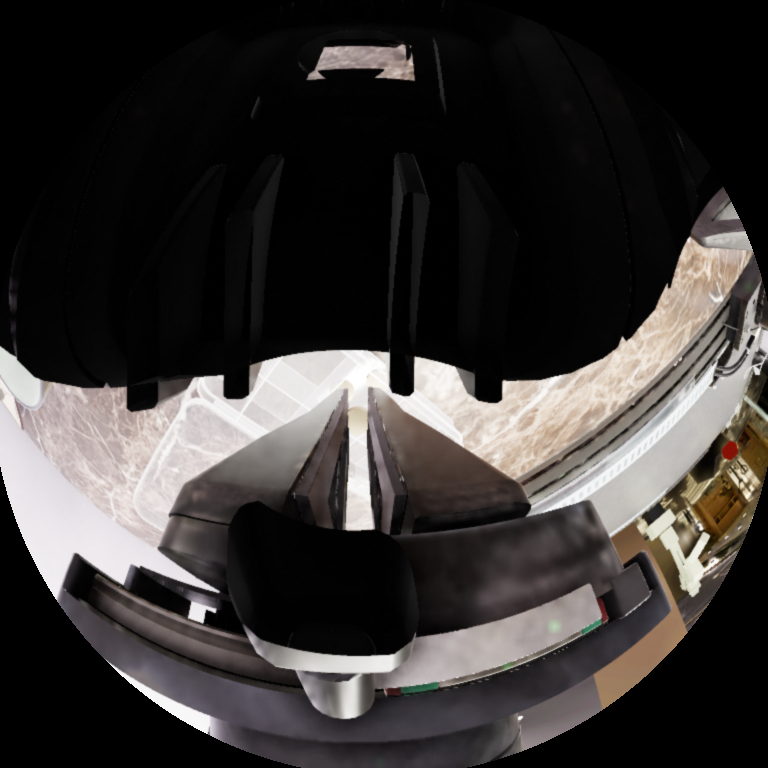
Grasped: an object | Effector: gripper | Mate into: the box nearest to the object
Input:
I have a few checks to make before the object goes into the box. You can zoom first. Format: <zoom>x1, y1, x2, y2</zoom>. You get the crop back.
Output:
<zoom>240, 320, 420, 500</zoom>
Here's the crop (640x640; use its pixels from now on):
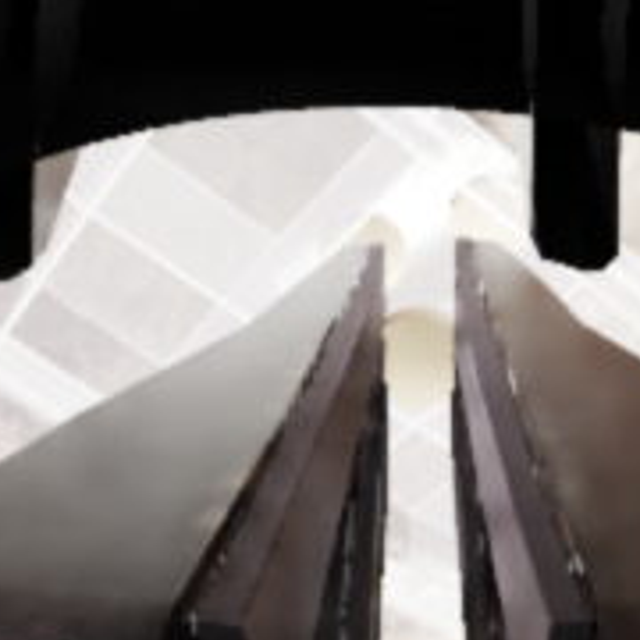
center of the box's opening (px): [418, 305]
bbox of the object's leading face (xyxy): [370, 301, 468, 390]
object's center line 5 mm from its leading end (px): [418, 366]
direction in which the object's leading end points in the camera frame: [-0.07, -0.33, 0.94]
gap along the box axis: 2.4 mm
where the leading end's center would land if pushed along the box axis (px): [419, 334]
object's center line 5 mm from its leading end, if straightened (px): [419, 374]
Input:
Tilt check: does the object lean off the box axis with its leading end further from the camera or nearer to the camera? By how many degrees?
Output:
further, 12.5 degrees
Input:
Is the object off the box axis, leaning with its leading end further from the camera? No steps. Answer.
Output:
yes
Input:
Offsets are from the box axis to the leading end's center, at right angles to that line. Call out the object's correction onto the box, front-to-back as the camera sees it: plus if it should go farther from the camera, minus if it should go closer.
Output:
-4.5 mm
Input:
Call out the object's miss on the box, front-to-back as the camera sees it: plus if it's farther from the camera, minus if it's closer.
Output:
+4.5 mm
